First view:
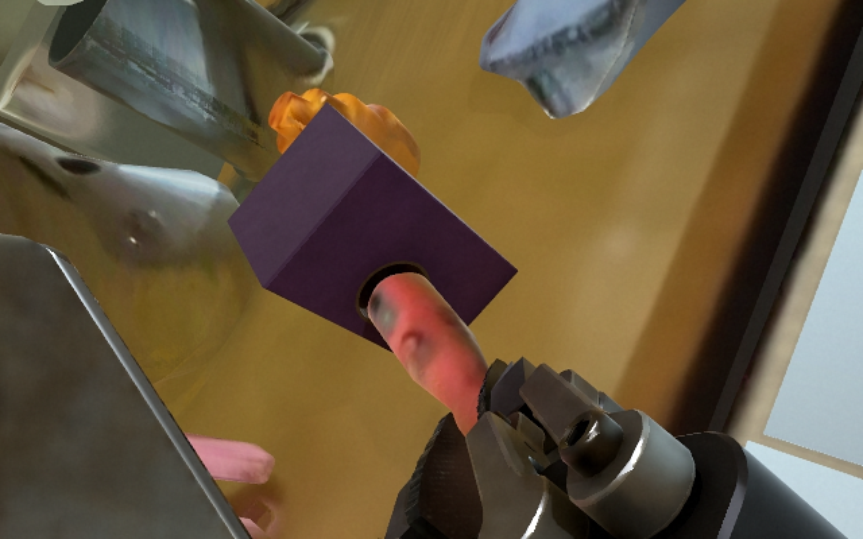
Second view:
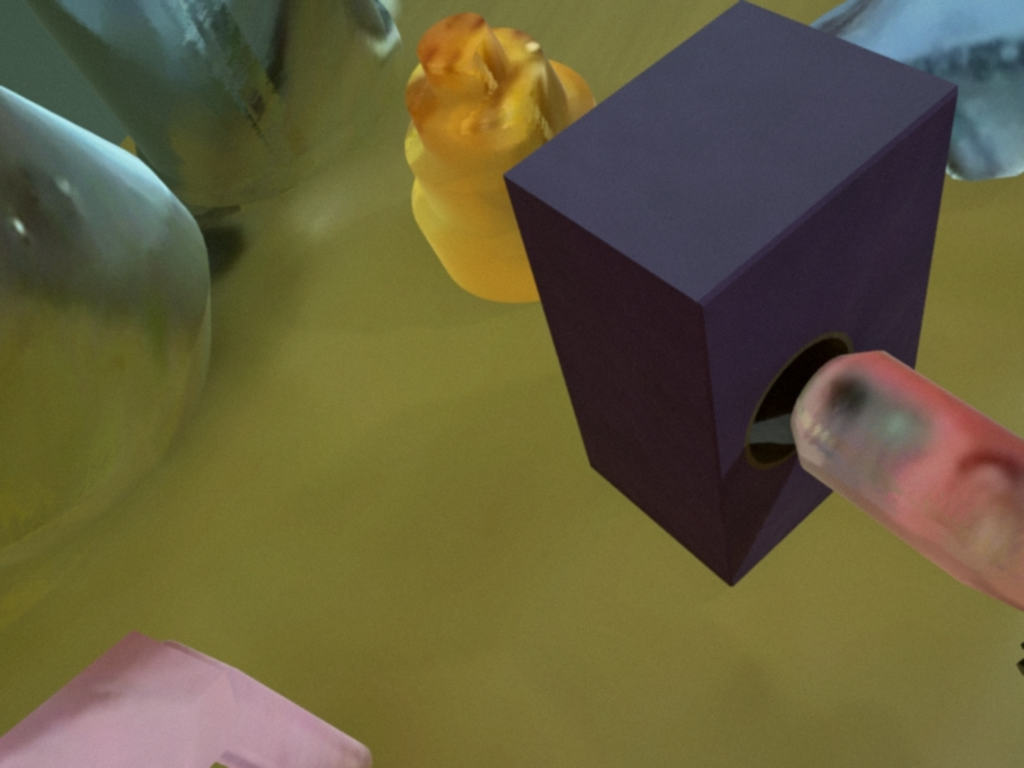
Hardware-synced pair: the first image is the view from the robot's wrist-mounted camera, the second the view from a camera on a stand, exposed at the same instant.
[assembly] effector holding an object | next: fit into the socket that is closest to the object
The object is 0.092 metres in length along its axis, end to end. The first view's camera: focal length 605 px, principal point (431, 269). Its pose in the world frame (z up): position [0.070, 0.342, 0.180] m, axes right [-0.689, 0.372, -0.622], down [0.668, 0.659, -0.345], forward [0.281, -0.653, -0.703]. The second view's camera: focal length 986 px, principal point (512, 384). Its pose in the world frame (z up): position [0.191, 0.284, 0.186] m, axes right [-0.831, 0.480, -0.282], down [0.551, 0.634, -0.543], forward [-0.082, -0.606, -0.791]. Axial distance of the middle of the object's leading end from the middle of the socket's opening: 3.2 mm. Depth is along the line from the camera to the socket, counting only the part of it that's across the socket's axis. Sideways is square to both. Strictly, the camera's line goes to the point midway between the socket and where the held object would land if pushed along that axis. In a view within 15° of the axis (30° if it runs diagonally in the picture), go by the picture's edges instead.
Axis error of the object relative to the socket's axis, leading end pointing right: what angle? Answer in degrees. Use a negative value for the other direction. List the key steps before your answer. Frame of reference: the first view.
Leading end at (394, 292)
30 mm back along its center line: (439, 352)
If it were straight, that would be at (440, 350)
The difference has a component of 2.1 px left
At about 3.47 px/mm, that's 2.1 / 3.47 = 0.6 mm
Its back end leans asin(0.6 / 30) = 1° that way, so its leading end points right
Final answer: 1
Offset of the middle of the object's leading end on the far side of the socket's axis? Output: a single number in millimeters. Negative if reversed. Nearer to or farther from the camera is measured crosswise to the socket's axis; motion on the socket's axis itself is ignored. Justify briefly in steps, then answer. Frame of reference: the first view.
The first view: leading end at (394, 292), socket at (394, 293)
The second view: leading end at (821, 394), socket at (800, 401)
Let g be the gap along the axis, d the offset away from the first view's camera, and s the offset to the right in the first view
s ≈ 0.2 mm
In the first view it looks -0.3 mm out along the axis: 0.71 g + 0.7 d = -0.3
In the second view it looks -2.7 mm across the axis (down is positive): 0.68 d - 0.74 s = -2.7
Solving: g = 3.3 mm, d = -3.8 mm
Final answer: -3.8
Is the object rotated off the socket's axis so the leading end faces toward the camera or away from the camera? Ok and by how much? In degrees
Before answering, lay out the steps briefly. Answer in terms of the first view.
If it were straight, the object would be seen about 46° from end-on
It's seen about 46° from end-on
Its back end leans 46 - 46 = 0°
Final answer: 0°
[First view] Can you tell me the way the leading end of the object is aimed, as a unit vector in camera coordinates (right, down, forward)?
[-0.48, -0.55, 0.69]
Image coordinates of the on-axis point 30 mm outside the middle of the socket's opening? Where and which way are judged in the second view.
(964, 512)
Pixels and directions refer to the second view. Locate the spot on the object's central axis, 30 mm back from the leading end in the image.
(989, 511)
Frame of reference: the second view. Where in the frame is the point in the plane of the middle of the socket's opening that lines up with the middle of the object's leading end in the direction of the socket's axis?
(805, 384)
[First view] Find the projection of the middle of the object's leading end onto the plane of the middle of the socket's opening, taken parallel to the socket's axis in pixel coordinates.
(389, 287)
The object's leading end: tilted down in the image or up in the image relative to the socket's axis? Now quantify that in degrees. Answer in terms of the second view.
Up, 1°
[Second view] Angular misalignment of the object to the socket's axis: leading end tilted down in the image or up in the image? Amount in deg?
Up, 1°
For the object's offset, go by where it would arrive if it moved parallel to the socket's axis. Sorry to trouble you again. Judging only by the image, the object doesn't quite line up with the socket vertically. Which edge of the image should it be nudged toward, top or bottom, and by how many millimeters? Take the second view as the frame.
Bottom, 2.7 mm
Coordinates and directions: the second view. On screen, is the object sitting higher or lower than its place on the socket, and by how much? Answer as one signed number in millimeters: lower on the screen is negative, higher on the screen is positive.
+2.7 mm
